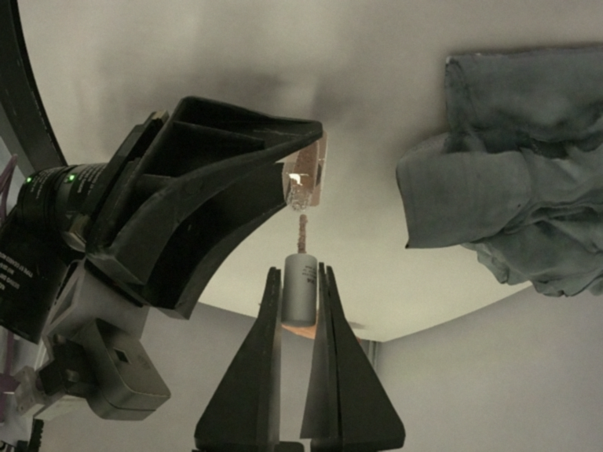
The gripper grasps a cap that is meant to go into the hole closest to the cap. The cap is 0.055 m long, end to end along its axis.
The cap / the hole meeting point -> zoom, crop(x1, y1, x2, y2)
crop(260, 170, 360, 270)
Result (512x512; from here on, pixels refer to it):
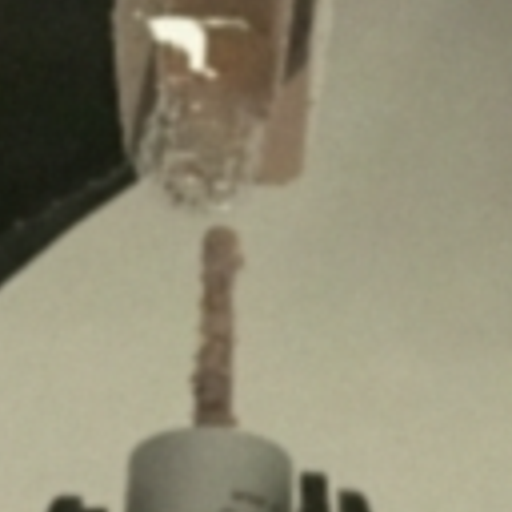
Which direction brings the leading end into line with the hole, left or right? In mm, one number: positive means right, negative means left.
-3
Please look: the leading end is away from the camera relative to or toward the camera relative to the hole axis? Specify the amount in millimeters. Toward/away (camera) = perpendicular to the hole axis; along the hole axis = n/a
away, 4 mm
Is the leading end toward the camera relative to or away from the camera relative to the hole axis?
away
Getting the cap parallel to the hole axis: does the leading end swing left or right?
right
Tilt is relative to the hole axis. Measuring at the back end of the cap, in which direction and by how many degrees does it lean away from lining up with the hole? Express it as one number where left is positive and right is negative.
-6°
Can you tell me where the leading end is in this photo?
(222, 229)
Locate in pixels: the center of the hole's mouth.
(193, 188)
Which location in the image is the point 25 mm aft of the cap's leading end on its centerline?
(211, 462)
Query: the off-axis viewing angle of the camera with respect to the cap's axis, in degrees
55°
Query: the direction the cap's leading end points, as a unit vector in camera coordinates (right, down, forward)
[0.04, -0.84, 0.55]
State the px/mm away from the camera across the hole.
6.3
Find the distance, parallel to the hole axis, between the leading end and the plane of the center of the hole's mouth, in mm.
1 mm
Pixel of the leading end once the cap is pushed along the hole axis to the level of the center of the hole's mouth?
(224, 218)
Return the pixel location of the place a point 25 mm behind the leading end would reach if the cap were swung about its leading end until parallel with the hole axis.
(182, 459)
